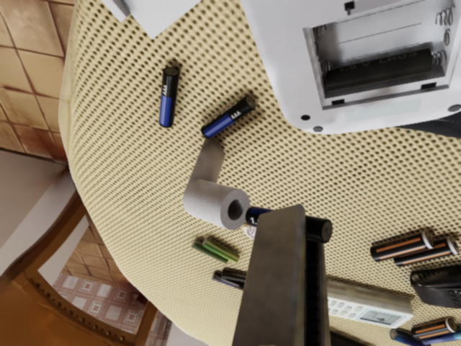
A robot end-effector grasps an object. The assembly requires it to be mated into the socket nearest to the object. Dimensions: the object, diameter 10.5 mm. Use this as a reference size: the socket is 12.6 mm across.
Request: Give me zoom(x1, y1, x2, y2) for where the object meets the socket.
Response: zoom(170, 150, 270, 250)
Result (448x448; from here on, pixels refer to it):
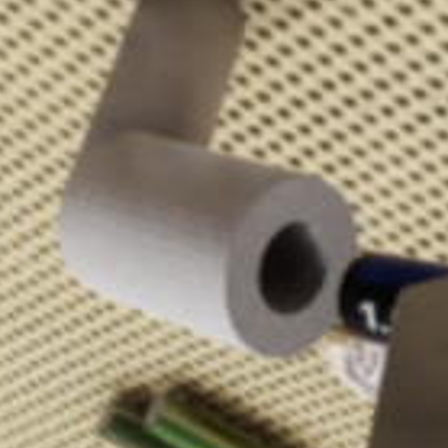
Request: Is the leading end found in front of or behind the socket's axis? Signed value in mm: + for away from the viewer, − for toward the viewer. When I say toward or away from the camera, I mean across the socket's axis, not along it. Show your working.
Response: Leading end at (364, 295), socket at (294, 268)
Gap along the axis ≈ 20.4 mm
Pushed straight in, it lands at (247, 257)
Its miss has a component of 47.8 px toward the viewer
Scale that way ≈ 5.42 px/mm
Offset = 47.8 / 5.42 = 8.8 mm
=> -8.8
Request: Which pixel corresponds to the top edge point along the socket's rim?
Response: (309, 221)
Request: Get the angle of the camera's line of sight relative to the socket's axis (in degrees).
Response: 47°
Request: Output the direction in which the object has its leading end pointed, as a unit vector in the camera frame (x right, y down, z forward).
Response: [-0.70, -0.06, 0.71]
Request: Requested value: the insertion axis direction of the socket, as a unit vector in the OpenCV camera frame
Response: [-0.68, -0.14, 0.72]
